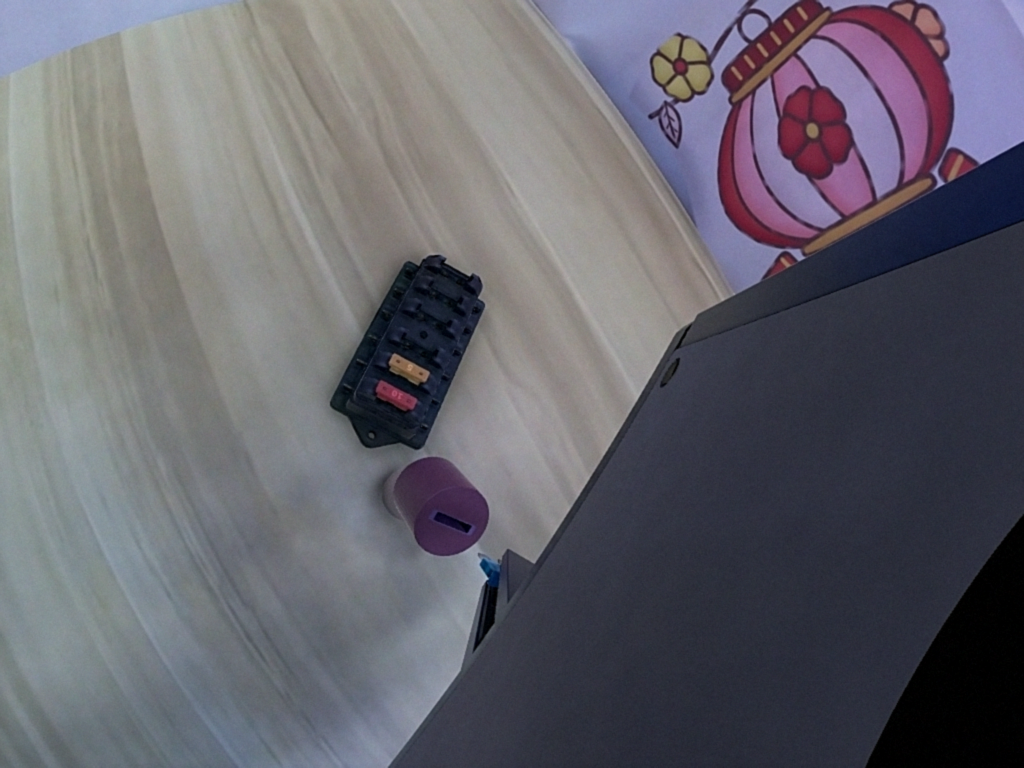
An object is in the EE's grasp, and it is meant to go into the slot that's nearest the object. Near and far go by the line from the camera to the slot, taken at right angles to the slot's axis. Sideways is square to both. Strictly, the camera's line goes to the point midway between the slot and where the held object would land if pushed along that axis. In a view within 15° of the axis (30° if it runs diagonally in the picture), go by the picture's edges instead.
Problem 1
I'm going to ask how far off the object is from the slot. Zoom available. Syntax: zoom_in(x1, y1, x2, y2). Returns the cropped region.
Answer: zoom_in(400, 480, 510, 590)
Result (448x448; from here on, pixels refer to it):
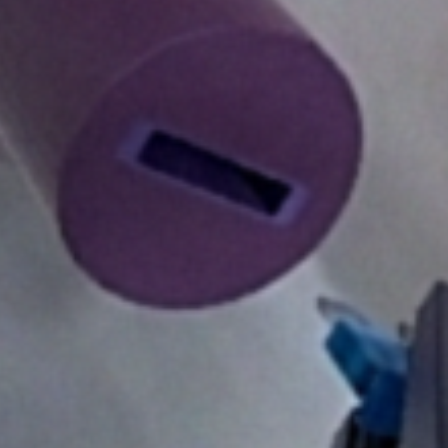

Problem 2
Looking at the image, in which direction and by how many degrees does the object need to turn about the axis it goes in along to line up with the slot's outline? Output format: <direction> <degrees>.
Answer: clockwise 2.7

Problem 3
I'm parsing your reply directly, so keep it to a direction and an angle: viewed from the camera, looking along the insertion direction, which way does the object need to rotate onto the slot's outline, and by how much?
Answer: clockwise 2.7°

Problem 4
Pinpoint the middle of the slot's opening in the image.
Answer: x=215, y=174

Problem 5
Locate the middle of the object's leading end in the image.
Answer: x=373, y=316

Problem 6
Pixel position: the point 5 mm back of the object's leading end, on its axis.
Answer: x=396, y=344

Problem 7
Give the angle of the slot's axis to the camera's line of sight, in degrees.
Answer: 38.1

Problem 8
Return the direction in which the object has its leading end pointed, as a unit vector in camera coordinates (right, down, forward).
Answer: [-0.43, -0.24, 0.87]

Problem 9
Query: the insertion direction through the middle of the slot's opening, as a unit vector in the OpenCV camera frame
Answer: [-0.46, -0.28, 0.84]

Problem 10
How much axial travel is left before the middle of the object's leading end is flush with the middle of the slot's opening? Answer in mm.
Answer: 30.0 mm

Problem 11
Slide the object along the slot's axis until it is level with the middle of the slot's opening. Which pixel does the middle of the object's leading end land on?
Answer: x=245, y=156

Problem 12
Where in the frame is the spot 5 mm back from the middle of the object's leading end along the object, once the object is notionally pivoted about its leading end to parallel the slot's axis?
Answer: x=398, y=346

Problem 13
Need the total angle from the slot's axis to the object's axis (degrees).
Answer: 3.0
